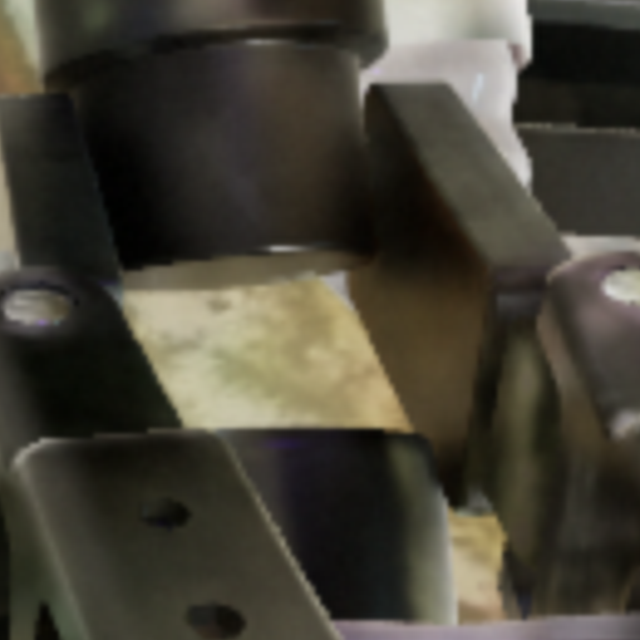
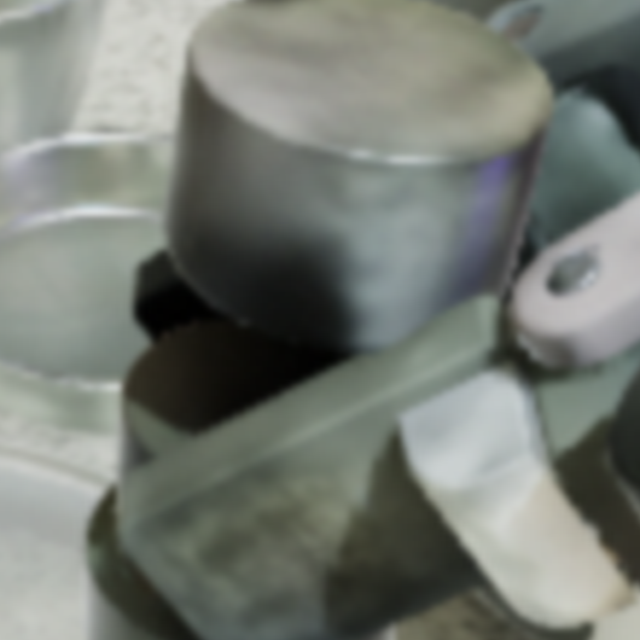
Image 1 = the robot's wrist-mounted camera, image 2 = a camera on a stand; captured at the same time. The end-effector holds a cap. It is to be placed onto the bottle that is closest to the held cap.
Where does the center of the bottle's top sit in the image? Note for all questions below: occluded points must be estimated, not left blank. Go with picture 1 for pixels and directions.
(231, 274)
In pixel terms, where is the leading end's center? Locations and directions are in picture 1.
(249, 448)
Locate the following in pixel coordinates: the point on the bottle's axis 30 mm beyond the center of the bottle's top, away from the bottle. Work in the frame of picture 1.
(266, 626)
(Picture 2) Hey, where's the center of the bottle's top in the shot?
(256, 397)
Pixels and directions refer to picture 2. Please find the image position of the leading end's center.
(332, 257)
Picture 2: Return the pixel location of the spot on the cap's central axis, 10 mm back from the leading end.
(352, 158)
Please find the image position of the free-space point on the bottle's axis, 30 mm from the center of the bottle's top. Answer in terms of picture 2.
(279, 116)
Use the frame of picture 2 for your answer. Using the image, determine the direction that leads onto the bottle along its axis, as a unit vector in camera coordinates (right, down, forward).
[-0.01, 0.83, 0.55]
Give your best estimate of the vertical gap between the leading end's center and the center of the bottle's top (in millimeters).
15.2
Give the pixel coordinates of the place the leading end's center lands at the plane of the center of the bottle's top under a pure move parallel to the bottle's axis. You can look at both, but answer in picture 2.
(318, 393)
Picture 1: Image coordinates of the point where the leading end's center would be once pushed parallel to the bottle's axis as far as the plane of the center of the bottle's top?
(231, 266)
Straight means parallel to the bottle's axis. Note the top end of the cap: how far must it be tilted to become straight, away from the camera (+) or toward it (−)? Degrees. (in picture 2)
-3°
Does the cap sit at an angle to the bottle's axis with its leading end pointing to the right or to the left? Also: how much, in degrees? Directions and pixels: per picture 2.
5° left
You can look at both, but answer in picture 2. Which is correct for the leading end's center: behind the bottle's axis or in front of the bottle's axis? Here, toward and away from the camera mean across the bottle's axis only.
Behind
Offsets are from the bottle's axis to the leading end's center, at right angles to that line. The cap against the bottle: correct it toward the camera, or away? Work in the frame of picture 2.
toward the camera
